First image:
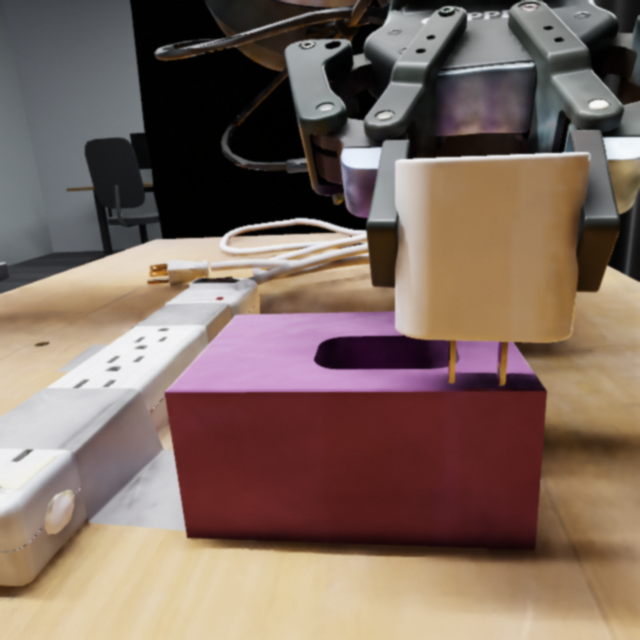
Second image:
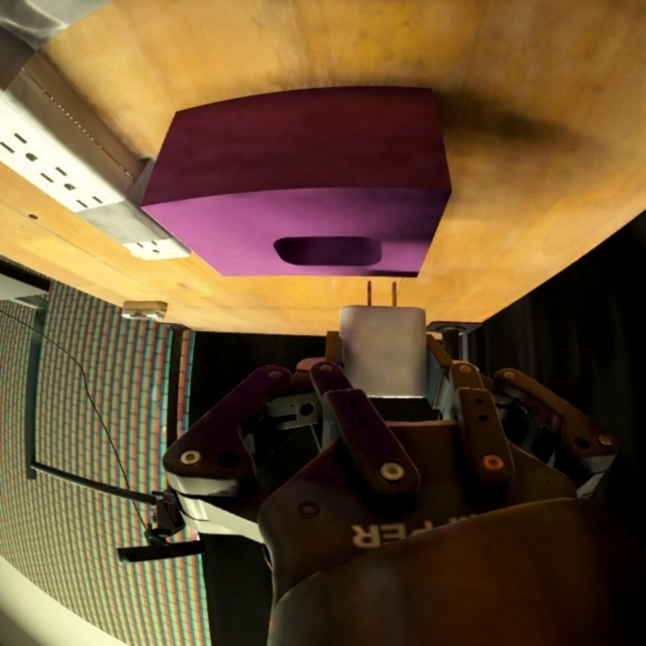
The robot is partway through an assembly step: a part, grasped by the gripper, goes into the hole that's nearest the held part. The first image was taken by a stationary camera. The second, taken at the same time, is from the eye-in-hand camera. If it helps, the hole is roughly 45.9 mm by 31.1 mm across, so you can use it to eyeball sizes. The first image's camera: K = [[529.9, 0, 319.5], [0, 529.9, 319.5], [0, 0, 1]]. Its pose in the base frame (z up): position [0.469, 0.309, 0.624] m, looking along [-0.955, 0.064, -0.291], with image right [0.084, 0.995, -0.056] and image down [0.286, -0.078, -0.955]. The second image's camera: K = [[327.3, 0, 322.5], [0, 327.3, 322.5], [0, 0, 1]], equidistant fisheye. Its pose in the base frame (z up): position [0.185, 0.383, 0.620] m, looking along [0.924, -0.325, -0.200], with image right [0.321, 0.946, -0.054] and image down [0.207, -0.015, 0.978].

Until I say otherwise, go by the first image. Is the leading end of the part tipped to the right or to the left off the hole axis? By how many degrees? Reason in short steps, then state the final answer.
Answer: Leading end at (475, 382)
50 mm back along its center line: (485, 189)
If it were straight, that would be at (481, 189)
The difference has a component of 3.5 px to the right
At about 4.36 px/mm, that's 3.5 / 4.36 = 0.8 mm
Its tail end leans asin(0.8 / 50) = 1° that way, so its leading end points to the left
=> 1° left
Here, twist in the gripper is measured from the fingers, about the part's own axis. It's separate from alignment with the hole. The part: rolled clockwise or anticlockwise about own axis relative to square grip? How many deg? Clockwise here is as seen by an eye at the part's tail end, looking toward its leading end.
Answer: 3° anticlockwise
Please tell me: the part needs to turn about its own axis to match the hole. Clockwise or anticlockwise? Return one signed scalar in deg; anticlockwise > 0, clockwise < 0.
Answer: +5
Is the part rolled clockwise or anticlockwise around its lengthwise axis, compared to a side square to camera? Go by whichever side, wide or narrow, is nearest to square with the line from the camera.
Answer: Anticlockwise
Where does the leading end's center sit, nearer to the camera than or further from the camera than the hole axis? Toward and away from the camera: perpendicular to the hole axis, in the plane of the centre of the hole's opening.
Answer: Nearer
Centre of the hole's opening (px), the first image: (385, 351)
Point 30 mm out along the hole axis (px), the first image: (383, 260)
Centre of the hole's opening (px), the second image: (328, 252)
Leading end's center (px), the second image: (381, 281)
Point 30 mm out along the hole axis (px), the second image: (325, 320)
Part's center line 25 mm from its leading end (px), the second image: (381, 330)
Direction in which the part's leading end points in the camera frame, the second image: [0.04, -0.98, 0.20]
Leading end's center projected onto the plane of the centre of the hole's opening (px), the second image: (381, 277)
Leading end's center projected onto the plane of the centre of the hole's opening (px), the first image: (475, 390)
